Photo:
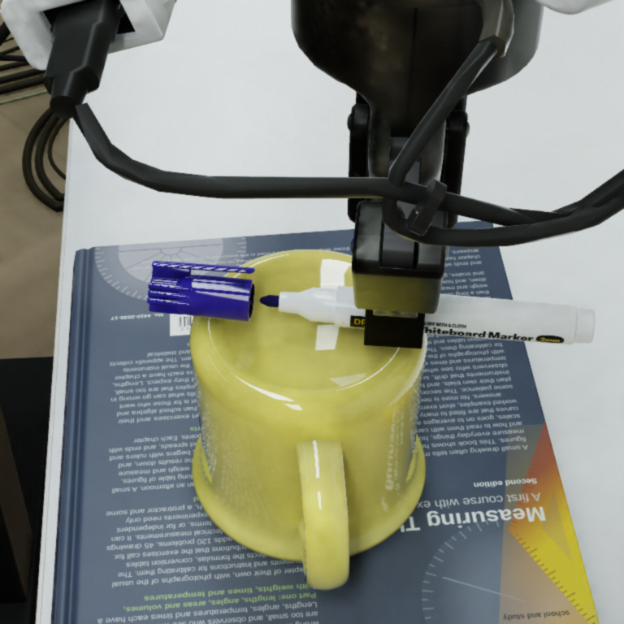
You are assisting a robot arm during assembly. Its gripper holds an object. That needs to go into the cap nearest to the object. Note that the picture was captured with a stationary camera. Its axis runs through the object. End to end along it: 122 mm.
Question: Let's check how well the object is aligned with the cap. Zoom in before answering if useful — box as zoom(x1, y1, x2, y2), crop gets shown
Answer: zoom(230, 250, 350, 370)
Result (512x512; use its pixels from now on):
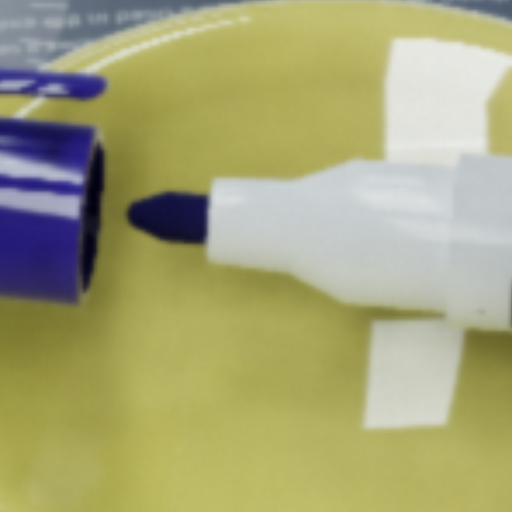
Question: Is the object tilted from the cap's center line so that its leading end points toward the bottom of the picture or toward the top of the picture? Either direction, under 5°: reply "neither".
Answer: neither
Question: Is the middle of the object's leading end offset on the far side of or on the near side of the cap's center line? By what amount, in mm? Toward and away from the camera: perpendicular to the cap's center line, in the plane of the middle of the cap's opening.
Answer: Can't tell exactly from this view: probably between 7.0 mm to the near side and 5.0 mm to the far side. A closer look or another angle would help.
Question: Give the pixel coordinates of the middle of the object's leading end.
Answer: (125,213)
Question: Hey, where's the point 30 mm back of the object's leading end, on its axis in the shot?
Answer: (470,240)
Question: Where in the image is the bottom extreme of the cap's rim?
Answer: (84,294)
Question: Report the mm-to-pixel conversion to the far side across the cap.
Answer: 1.3
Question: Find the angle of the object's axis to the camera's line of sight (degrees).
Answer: 84.2°
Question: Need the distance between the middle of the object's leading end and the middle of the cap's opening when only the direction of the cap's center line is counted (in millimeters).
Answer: 2.7 mm
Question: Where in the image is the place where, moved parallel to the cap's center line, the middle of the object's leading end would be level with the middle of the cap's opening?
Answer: (94,210)
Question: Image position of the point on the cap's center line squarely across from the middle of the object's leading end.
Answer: (123,220)
